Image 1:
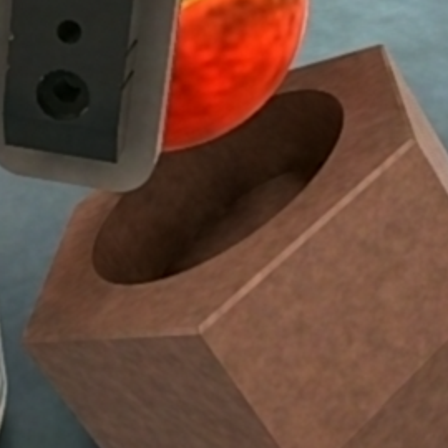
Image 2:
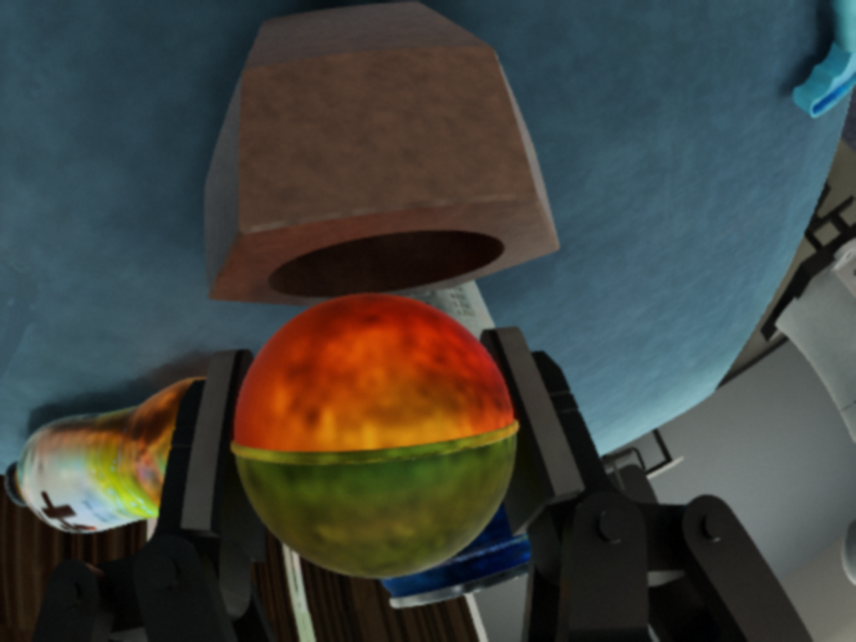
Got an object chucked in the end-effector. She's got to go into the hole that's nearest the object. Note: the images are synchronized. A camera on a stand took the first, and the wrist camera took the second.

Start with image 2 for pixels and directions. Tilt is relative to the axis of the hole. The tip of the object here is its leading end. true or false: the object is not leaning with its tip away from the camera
false

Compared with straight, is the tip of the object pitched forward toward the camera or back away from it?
The tip is pitched back away from the camera.

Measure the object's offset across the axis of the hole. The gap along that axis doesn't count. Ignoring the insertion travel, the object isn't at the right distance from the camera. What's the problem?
It's too close to the camera.

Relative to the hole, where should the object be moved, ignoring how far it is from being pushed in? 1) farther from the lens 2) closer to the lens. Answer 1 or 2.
1

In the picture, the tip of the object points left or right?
right

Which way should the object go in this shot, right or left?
It should go right.

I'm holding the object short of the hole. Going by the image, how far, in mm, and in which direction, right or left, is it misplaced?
5 mm, left
